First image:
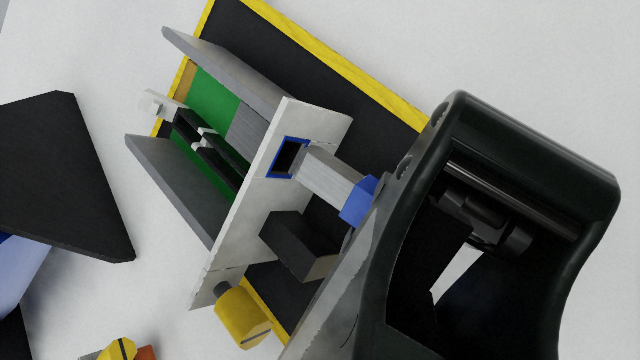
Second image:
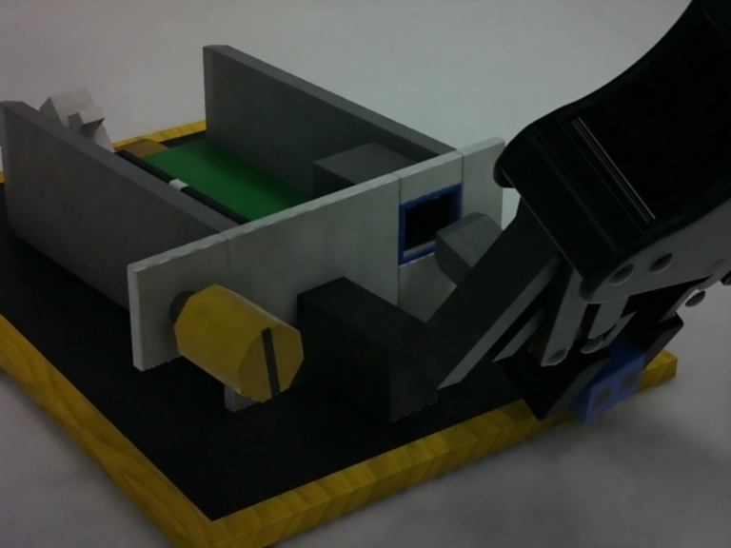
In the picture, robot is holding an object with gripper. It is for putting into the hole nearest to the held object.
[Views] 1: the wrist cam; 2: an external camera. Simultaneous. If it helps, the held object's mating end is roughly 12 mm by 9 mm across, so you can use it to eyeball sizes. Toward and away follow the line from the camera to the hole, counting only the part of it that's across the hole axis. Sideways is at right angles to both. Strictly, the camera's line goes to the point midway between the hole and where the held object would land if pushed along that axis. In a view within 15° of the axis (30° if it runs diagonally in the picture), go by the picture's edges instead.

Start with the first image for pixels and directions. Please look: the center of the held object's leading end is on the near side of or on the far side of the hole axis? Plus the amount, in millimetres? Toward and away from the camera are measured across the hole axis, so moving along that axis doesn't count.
0.2 mm to the far side

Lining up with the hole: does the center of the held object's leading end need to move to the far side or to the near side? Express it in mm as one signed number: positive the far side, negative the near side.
-0.2
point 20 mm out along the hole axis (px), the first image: (324, 189)
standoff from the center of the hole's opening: 4.0 mm
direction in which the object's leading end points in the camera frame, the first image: [-0.79, -0.55, 0.26]
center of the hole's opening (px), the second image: (430, 224)

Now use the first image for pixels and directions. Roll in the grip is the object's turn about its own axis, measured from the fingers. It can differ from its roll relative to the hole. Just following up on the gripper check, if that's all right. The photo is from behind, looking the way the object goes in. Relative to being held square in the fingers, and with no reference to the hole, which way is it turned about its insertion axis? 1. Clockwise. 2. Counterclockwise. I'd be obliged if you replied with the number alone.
2
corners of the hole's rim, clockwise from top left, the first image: (286, 140), (305, 144), (290, 175), (270, 173)

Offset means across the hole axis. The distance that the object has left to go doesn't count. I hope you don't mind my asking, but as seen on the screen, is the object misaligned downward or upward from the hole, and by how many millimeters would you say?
Upward, 3.1 mm

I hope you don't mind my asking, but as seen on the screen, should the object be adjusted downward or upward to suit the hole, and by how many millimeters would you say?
Downward, 3.1 mm
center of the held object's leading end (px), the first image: (300, 158)

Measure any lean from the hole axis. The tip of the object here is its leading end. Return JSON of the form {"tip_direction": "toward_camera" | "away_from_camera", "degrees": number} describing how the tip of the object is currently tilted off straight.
{"tip_direction": "toward_camera", "degrees": 17}

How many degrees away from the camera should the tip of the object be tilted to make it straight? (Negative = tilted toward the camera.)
17°
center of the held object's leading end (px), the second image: (453, 232)
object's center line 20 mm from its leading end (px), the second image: (516, 293)
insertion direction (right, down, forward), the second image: [-0.65, -0.36, 0.67]
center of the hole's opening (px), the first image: (288, 158)
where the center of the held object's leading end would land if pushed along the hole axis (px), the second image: (440, 226)
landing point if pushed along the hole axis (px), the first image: (293, 152)
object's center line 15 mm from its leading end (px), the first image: (334, 181)

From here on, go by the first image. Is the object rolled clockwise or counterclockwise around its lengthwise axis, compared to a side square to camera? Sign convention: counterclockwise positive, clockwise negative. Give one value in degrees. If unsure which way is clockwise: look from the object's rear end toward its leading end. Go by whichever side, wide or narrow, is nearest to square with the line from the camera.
30

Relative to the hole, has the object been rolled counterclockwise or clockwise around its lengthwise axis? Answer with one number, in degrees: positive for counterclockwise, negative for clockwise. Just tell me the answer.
12

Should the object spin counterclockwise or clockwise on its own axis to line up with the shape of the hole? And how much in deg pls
12 deg clockwise

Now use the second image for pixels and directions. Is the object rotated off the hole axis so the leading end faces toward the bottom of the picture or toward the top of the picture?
up

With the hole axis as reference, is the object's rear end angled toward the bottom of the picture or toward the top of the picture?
down
